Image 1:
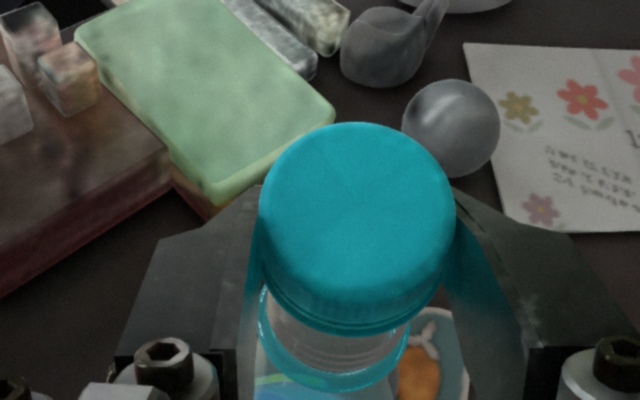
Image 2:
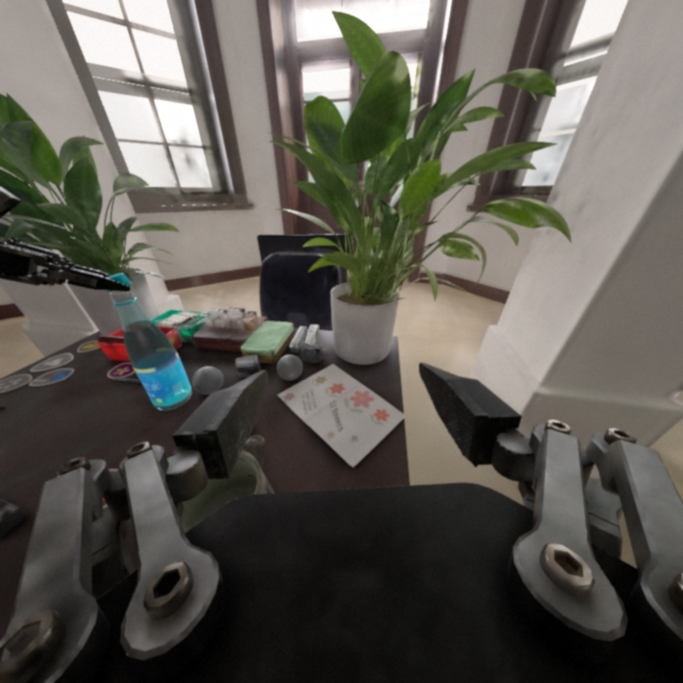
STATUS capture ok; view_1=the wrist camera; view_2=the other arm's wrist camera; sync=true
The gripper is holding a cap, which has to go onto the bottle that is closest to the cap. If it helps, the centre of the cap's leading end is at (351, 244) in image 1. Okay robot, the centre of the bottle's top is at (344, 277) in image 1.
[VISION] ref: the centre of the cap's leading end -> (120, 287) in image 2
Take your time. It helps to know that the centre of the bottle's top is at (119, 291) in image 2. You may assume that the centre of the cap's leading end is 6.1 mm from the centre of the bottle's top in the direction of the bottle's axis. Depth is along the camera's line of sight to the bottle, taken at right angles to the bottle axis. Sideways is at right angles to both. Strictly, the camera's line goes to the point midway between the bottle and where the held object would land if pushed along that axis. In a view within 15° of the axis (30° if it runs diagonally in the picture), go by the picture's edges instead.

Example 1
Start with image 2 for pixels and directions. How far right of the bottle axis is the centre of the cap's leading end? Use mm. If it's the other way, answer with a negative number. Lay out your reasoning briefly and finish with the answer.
Leading end at (120, 287), bottle at (119, 291)
Gap along the axis ≈ 6.1 mm
Pushed straight on, it lands at (122, 291)
Its miss has a component of 2.4 px right
Scale that way ≈ 0.85 px/mm
Offset = 2.4 / 0.85 = 2.8 mm
=> 2.8
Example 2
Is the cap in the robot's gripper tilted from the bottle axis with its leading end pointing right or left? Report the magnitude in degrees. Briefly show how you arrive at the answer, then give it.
Leading end at (120, 287)
10 mm back along its center line: (115, 281)
If it were straight, that would be at (116, 281)
The difference has a component of 1.7 px left
At about 0.87 px/mm, that's 1.7 / 0.87 = 2.0 mm
Its tail end leans asin(2.0 / 10) = 12° that way, so its leading end points right
=> right, 12°
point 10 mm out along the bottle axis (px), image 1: (353, 247)
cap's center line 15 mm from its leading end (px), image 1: (357, 210)
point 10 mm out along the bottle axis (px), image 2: (116, 285)
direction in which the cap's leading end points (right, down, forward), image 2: [0.21, 0.79, 0.57]
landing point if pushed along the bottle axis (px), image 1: (346, 263)
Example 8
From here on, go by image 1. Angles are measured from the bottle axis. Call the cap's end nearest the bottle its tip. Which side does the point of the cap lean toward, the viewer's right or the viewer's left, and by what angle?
The viewer's right, 2°
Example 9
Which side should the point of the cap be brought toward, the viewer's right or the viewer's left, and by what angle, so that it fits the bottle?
The viewer's left, 2°
